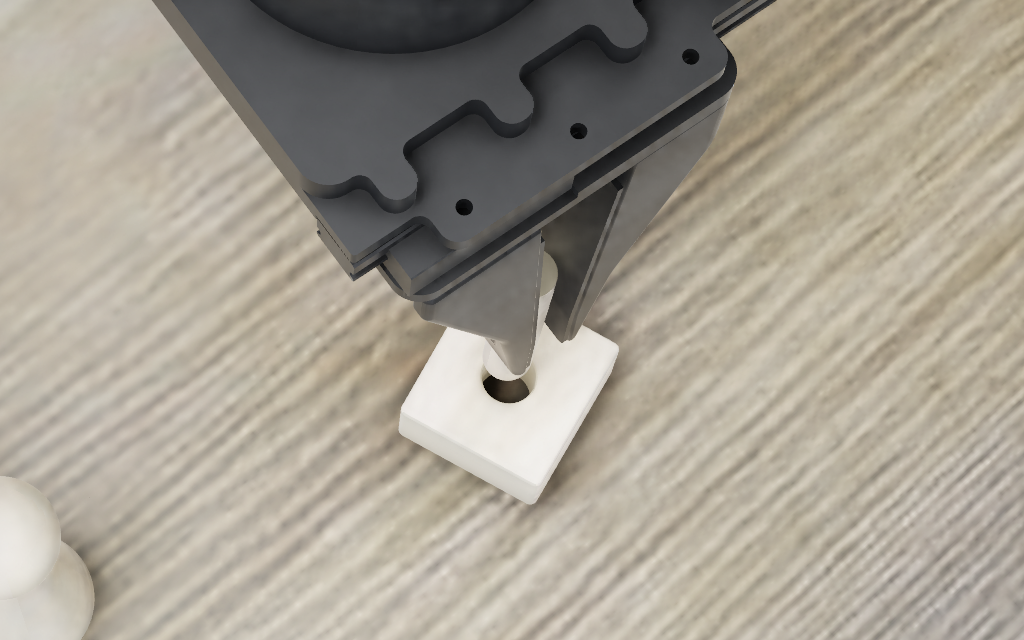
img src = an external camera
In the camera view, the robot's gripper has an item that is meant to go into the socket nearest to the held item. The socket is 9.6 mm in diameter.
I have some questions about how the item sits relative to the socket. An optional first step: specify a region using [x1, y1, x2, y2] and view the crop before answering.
[400, 290, 560, 450]
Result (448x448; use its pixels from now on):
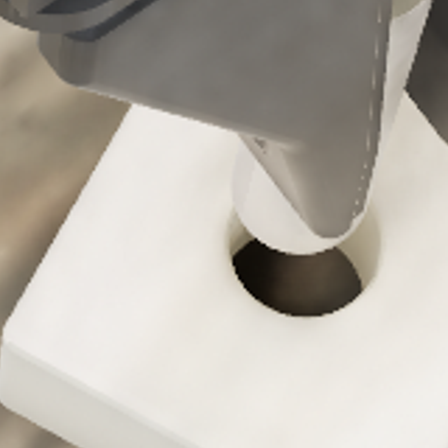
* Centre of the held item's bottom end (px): [299, 189]
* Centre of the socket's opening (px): [305, 240]
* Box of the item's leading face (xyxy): [230, 123, 369, 256]
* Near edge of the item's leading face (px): [284, 254]
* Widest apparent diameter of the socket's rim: 154 px
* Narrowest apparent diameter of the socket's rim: 147 px
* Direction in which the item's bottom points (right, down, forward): [-0.07, 0.30, 0.95]
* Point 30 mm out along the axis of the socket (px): [337, 107]
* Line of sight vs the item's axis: 17 degrees
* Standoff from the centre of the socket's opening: 2.5 mm
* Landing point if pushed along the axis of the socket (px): [297, 200]
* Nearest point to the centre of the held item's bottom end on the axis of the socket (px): [308, 230]
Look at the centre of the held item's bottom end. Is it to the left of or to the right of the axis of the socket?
Left
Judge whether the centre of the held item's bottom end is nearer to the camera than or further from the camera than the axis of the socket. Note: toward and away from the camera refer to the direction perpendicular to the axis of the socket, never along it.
Further
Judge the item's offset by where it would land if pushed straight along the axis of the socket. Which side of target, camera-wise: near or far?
Far.
